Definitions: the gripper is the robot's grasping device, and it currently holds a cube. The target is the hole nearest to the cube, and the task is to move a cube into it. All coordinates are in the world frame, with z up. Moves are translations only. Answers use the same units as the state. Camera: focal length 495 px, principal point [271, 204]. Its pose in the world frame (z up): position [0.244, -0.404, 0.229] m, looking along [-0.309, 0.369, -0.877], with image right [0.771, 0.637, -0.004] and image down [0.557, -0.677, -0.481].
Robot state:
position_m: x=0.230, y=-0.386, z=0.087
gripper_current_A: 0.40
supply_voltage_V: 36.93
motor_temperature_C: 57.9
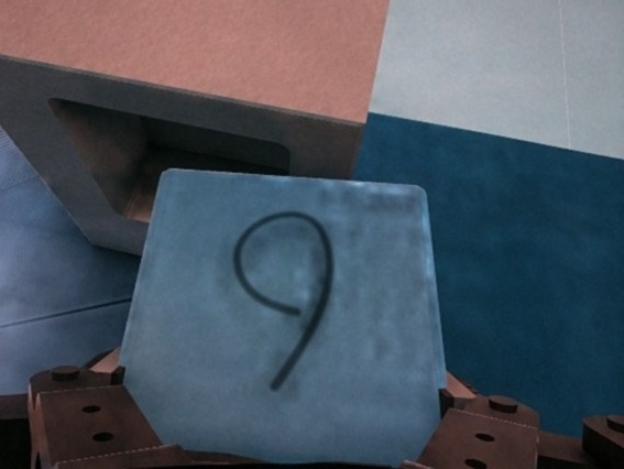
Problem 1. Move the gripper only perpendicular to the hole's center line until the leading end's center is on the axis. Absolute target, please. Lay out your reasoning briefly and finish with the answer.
Now at x=0.230, y=-0.386, z=0.087
Move by x=-0.035, y=-0.017, z=-0.003
x: 0.230 - 0.035 = 0.195
y: -0.386 - 0.017 = -0.403
z: 0.087 - 0.003 = 0.084
Answer: x=0.195, y=-0.403, z=0.084
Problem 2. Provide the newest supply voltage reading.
36.93 V
